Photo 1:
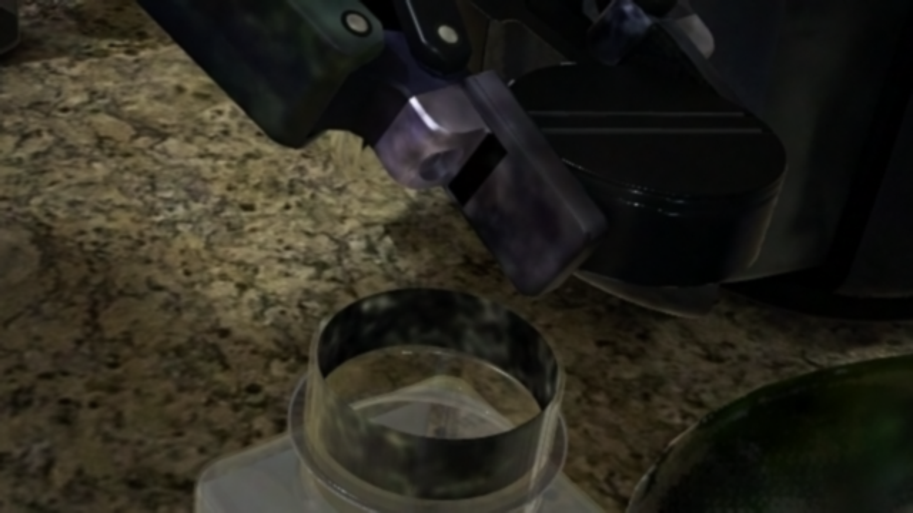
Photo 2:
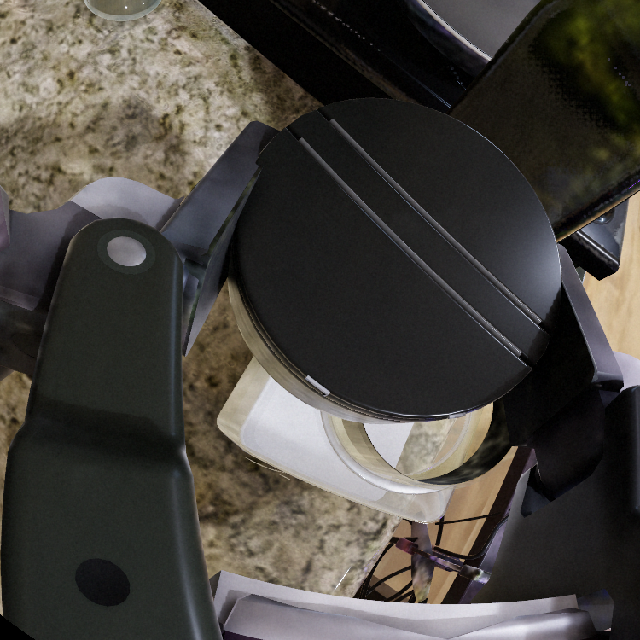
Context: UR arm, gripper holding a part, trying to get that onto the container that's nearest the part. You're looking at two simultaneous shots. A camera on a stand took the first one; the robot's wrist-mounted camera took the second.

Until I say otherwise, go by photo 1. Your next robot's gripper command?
Tilt the part's tail end 2 degrees left and 2 degrees toward the camera, pivoting on its leading end. Shift the part 30.4 mm left and 21.6 mm toward the camera. Then slide it straight on.
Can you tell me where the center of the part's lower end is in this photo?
(621, 211)
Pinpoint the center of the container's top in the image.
(438, 357)
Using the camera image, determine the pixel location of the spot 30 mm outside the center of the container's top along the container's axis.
(457, 230)
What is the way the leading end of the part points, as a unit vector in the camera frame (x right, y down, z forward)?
[-0.17, 0.84, 0.51]
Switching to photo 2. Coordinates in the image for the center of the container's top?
(450, 395)
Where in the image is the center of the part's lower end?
(378, 276)
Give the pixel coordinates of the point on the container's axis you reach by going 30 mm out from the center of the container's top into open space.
(526, 381)
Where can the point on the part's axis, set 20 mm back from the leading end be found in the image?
(421, 236)
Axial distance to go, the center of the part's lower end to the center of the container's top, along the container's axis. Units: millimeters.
28.1 mm
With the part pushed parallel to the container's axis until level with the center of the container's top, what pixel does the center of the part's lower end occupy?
(334, 308)
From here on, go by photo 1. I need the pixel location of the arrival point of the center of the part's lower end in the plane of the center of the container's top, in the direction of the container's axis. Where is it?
(596, 324)
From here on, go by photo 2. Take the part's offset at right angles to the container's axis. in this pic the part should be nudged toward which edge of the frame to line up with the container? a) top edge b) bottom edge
b
